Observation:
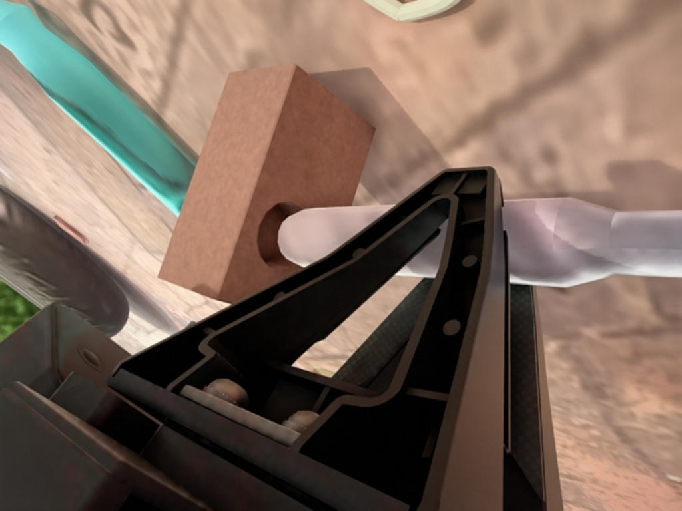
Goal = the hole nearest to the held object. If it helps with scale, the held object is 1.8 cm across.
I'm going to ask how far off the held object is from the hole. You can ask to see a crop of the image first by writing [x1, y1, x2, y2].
[240, 160, 370, 290]
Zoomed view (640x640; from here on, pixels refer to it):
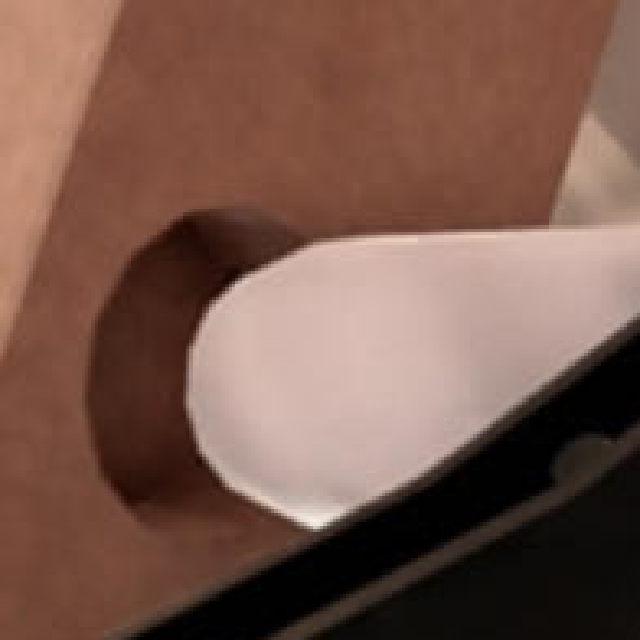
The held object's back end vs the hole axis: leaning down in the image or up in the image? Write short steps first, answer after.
Leading end at [272, 386]
10 mm back along its center line: [389, 388]
If it were straight, that would be at [386, 409]
The difference has a component of 21.8 px up in the image
At about 17.02 px/mm, that's 21.8 / 17.02 = 1.3 mm
Its back end leans asin(1.3 / 10) = 7° that way, so its leading end points down in the image
So: Up
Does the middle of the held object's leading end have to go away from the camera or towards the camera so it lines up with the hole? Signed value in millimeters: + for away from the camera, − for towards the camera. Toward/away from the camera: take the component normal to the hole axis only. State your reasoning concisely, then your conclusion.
Leading end at [272, 386], hole at [220, 375]
Gap along the axis ≈ 5.4 mm
Pushed straight in, it lands at [214, 375]
Its miss has a component of 6.0 px towards the camera
Scale that way ≈ 11.96 px/mm
Offset = 6.0 / 11.96 = 0.5 mm
So: +0.5
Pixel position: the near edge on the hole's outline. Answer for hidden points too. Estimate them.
[87, 348]
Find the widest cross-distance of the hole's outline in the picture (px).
340 px
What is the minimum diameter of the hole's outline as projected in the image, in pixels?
252 px
